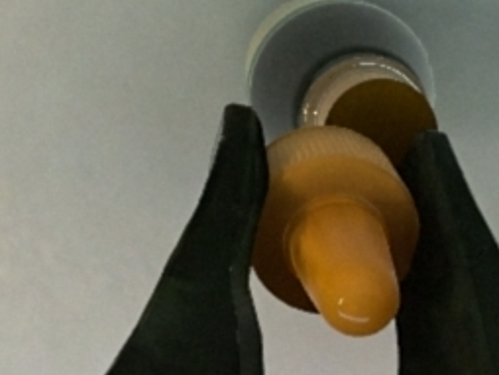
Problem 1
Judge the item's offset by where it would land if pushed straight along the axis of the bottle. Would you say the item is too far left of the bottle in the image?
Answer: Yes
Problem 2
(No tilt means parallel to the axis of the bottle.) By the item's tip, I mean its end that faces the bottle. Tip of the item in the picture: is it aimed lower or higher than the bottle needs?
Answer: higher
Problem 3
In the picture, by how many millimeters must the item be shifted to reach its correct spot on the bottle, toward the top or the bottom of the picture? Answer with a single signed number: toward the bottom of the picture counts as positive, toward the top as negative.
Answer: -9 mm
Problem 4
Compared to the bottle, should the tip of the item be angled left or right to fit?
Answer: Right.
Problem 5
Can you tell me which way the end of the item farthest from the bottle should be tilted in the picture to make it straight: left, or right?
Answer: Left
